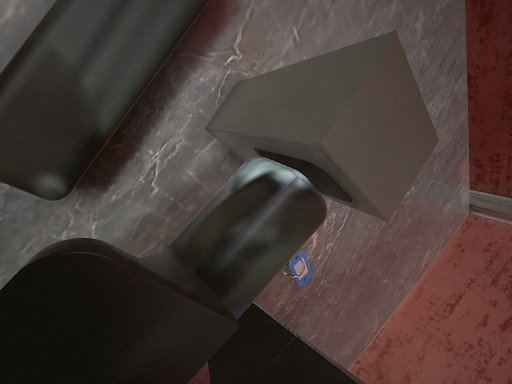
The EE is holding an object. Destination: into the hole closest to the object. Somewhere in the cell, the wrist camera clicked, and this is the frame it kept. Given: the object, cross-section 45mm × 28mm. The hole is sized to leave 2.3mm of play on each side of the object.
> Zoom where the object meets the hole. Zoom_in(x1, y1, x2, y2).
zoom_in(140, 70, 430, 360)
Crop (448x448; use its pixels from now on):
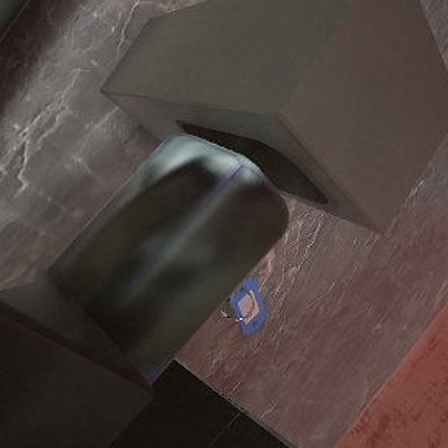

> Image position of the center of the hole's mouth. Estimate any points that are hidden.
[247, 160]

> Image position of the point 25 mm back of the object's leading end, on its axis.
[174, 230]

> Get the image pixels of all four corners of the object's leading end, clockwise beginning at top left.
[185, 128], [252, 153], [298, 209], [224, 170]

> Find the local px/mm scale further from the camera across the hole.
0.7

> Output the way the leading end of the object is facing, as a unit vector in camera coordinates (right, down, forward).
[0.67, -0.74, 0.03]

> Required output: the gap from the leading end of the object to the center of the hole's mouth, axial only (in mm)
4.6 mm

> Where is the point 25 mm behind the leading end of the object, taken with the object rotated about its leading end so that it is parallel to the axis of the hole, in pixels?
[185, 238]

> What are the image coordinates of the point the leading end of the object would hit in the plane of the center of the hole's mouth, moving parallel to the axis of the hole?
[244, 150]

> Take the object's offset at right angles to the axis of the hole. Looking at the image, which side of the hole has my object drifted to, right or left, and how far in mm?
Left, 2.3 mm

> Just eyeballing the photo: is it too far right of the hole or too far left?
It's too far left.

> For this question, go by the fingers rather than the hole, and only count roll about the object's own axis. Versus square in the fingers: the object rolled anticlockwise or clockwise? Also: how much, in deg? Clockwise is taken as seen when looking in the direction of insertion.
clockwise, 1.8 degrees

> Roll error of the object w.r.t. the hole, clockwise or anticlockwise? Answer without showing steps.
anticlockwise

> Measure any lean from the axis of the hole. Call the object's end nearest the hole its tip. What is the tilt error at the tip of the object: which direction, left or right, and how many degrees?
Right, 8.7°

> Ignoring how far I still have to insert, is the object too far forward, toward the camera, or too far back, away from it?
It's too far forward.

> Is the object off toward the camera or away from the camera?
toward the camera

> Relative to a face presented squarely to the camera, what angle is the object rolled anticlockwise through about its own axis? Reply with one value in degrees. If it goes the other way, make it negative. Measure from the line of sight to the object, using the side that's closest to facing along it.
-32.4

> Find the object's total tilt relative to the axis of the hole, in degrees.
8.7 degrees
